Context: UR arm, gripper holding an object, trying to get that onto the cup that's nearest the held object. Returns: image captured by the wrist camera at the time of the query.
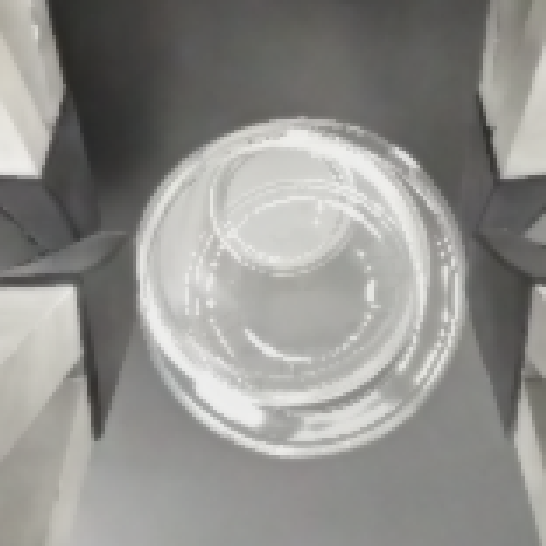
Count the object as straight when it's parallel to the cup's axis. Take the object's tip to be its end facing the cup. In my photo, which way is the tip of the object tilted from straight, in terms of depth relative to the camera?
Away from the camera

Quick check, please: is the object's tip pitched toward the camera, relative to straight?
No

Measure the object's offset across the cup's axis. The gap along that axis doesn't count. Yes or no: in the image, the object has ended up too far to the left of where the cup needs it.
No
